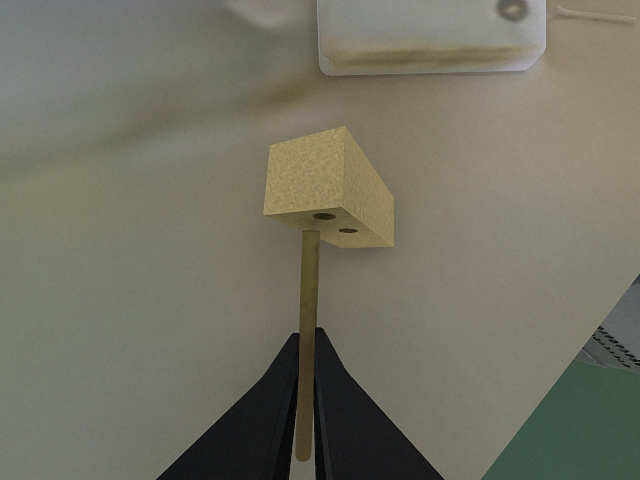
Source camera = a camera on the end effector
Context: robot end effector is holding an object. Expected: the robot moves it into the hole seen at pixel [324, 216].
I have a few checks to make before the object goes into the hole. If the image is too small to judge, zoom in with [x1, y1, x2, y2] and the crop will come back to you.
[230, 180, 360, 310]
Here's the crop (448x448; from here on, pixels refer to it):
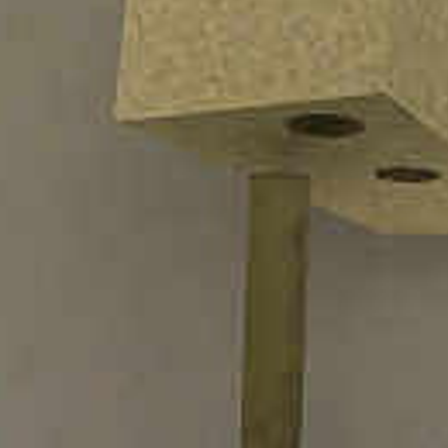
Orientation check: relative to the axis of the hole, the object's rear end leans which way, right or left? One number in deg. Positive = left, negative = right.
-1.1
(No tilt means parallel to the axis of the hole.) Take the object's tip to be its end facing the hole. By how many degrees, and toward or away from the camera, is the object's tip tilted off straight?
19.1 degrees, toward the camera.
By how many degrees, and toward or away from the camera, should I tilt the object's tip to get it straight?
19.1 degrees, away from the camera.
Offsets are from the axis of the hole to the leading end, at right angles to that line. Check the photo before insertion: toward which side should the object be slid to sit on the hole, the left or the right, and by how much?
The right, 4.4 mm
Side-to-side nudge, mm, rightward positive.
4.4 mm
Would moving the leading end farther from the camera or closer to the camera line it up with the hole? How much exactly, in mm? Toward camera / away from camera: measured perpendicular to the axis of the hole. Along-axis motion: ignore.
closer, 8.7 mm
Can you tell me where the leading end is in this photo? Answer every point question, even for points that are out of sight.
[280, 175]
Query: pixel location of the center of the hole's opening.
[325, 126]
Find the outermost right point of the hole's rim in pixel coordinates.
[365, 128]
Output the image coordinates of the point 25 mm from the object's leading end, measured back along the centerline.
[272, 394]
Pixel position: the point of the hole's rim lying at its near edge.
[326, 114]
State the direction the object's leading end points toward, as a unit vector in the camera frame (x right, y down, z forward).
[0.04, -0.99, -0.14]
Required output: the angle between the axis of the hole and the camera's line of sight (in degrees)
73.9 degrees
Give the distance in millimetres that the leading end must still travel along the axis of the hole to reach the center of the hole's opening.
3.4 mm
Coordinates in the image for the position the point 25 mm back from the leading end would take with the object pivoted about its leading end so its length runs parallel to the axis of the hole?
[265, 408]
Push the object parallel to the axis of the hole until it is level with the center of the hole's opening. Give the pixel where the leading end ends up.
[282, 145]
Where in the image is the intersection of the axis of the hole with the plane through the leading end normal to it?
[323, 158]
